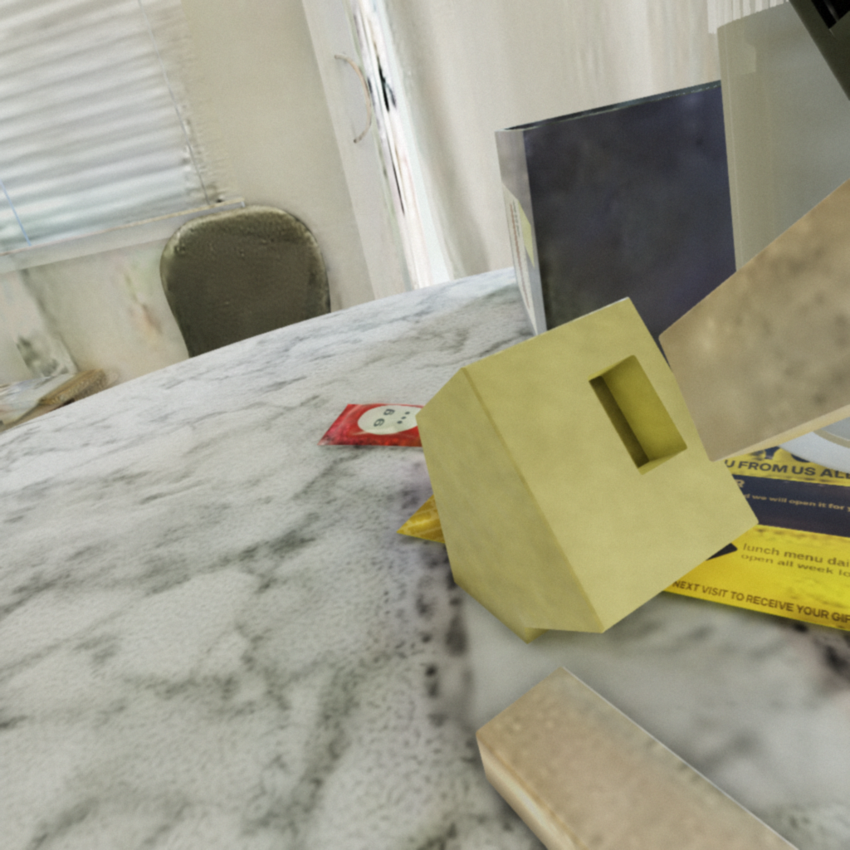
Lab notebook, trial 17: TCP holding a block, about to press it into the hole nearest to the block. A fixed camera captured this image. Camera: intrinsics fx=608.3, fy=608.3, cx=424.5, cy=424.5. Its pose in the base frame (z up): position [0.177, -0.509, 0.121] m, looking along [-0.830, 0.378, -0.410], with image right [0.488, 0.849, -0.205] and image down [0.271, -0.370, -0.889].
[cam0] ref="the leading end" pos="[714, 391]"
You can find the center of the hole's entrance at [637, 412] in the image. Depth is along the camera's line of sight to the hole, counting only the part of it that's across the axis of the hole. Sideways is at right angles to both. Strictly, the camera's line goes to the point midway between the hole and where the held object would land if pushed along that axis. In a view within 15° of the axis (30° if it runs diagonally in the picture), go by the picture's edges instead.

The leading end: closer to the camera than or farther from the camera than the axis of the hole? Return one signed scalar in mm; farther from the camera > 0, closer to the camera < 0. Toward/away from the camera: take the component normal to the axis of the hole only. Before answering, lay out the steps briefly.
Leading end at [714, 391], hole at [637, 412]
Gap along the axis ≈ 30.2 mm
Pushed straight in, it lands at [616, 434]
Its miss has a component of 28.7 px closer to the camera
Scale that way ≈ 3.59 px/mm
Offset = 28.7 / 3.59 = 8.0 mm
Answer: -8.0
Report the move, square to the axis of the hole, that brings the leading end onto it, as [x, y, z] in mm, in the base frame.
[-1.2, 8.1, 1.8]
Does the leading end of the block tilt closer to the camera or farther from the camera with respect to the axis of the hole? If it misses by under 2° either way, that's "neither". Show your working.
Leading end at [714, 391]
20 mm back along its center line: [801, 339]
If it were straight, that would be at [812, 347]
The difference has a component of 4.7 px closer to the camera
At about 4.67 px/mm, that's 4.7 / 4.67 = 1.0 mm
Its tail end leans asin(1.0 / 20) = 3° that way, so its leading end points farther from the camera
Answer: farther
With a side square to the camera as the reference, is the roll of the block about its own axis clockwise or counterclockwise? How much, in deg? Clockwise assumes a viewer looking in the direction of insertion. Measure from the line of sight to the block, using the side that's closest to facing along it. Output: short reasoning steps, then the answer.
Across its leading end, its midline runs from [688, 330] to [742, 455]
Square to the camera, that would run from [675, 335] to [755, 449]
So it's rolled about 15° clockwise
Answer: 15° clockwise
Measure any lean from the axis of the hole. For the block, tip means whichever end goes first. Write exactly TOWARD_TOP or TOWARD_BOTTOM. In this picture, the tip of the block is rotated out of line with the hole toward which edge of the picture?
TOWARD_BOTTOM
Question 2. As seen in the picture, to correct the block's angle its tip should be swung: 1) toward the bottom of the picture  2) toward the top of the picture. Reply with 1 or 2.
2
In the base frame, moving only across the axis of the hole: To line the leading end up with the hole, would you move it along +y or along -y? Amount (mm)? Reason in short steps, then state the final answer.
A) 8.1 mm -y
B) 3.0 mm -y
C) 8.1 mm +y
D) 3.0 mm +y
Move down in the image ≈ -2.4 mm, along [0.56, -0.03, -0.83]
Move farther from the camera ≈ 8.0 mm, along [0.02, 1.00, -0.03]
y: -2.4 × -0.03 + 8.0 × 1.0 = 8.1 mm
Answer: C
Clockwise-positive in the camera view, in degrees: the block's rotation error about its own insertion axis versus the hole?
14°
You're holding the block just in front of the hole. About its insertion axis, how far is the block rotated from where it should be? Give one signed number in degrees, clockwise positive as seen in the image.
+14°
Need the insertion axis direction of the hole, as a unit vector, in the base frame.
[-0.83, 0.00, -0.56]
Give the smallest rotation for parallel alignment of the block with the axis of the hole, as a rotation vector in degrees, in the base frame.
[-2, 5, 2]
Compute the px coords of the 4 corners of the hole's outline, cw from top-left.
[586, 377], [634, 353], [688, 448], [641, 475]
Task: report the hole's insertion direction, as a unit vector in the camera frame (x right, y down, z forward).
[-0.29, 0.27, 0.92]
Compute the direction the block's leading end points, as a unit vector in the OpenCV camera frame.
[-0.21, 0.33, 0.92]
